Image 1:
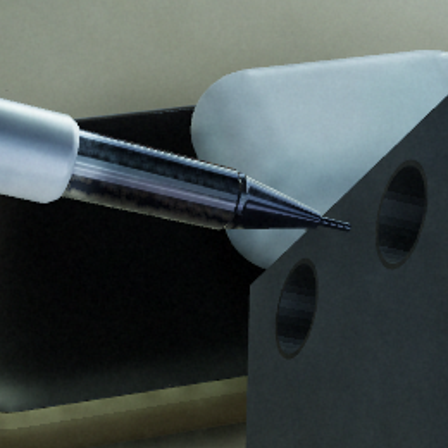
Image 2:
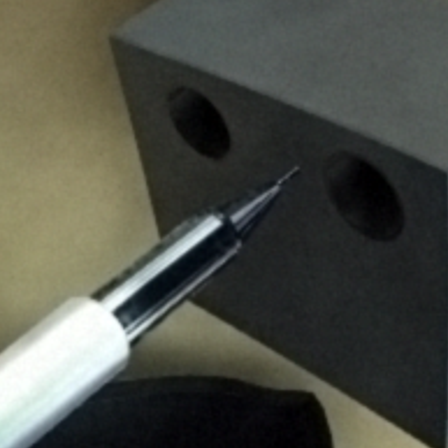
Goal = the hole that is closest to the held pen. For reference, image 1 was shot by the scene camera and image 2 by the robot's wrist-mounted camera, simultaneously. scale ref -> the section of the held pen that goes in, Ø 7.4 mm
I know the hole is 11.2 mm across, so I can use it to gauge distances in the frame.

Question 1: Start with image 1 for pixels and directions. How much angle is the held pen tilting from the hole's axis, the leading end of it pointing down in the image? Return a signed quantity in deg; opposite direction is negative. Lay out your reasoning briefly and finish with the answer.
Leading end at (348, 227)
30 mm back along its center line: (102, 170)
If it were straight, that would be at (99, 176)
The difference has a component of 6.3 px up in the image
At about 9.36 px/mm, that's 6.3 / 9.36 = 0.7 mm
Its tail end leans asin(0.7 / 30) = 1° that way, so its leading end points down in the image
Answer: +1
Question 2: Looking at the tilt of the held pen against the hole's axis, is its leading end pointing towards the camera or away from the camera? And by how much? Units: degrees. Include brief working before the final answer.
If it were straight, the held pen would be seen about 66° from end-on
It's seen about 65° from end-on
Its tail end leans 66 - 65 = 1° towards the camera, so its leading end points away from the camera
Answer: 1° away
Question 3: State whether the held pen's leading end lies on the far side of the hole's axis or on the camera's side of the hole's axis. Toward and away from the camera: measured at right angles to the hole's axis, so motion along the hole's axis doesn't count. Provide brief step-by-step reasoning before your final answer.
Image 1: leading end at (348, 227), hole at (401, 214)
Image 2: leading end at (296, 170), hole at (363, 196)
Let g be the gap along the axis, d the offset away from image 1's camera, and s the offset downward in image 1
s ≈ 2.7 mm
In image 1 it looks 5.6 mm out along the axis: 0.9 g + 0.43 d = 5.6
In image 2 it looks -7.6 mm across the axis (down is positive): -0.99 d + 0.16 s = -7.6
Solving: g = 2.3 mm, d = 8.1 mm
Answer: Far side
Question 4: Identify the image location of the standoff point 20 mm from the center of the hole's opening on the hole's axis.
(237, 179)
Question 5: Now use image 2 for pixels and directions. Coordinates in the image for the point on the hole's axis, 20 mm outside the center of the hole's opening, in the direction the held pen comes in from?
(255, 286)
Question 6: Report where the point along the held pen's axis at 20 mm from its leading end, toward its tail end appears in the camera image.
(189, 258)
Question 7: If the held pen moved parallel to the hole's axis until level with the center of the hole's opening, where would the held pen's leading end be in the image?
(308, 160)
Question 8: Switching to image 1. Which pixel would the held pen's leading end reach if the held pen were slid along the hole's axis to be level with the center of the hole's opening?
(366, 231)
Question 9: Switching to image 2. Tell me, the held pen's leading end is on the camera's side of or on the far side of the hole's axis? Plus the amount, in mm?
4.2 mm to the far side
